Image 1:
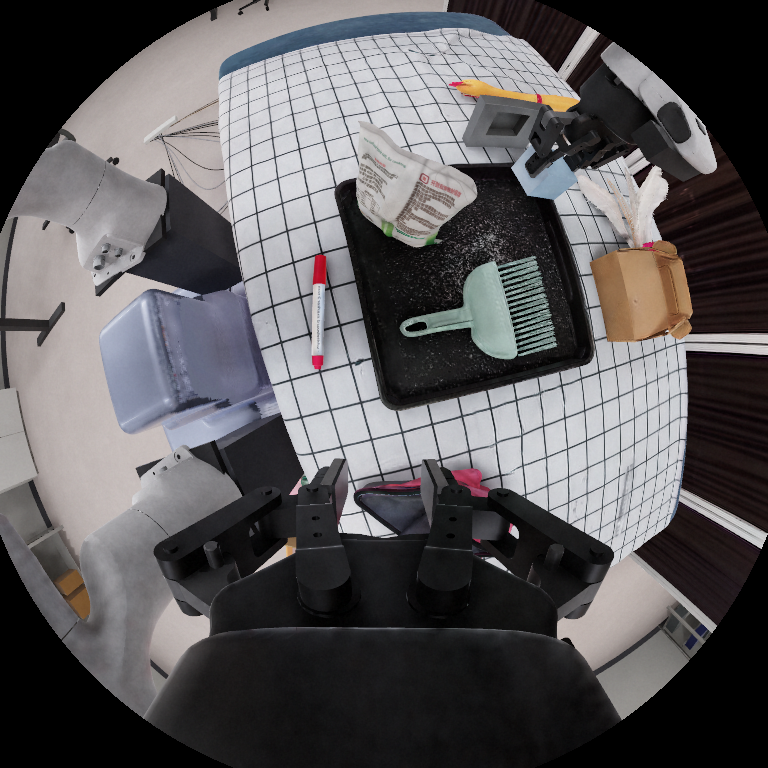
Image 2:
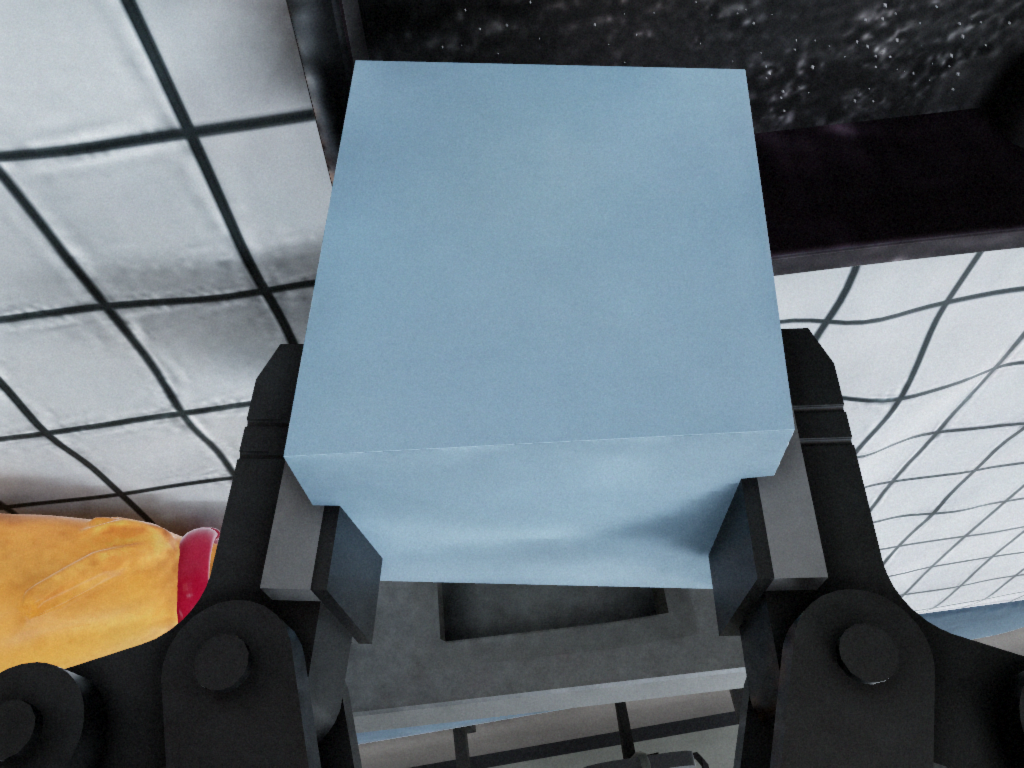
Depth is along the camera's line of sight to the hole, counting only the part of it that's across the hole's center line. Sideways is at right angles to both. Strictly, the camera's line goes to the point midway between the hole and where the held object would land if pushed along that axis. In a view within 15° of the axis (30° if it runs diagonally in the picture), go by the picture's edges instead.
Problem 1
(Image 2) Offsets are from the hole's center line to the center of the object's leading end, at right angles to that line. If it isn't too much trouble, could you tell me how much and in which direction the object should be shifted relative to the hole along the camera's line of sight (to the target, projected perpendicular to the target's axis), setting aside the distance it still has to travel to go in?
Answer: 14.5 mm away from the camera
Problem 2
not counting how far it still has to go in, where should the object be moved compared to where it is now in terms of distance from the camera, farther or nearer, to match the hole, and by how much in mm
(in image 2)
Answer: farther, 14.5 mm
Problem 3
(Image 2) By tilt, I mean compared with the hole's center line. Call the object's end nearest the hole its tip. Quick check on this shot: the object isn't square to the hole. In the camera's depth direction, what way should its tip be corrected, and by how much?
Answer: Toward the camera, 4°
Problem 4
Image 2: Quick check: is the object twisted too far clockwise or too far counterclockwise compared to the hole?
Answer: clockwise
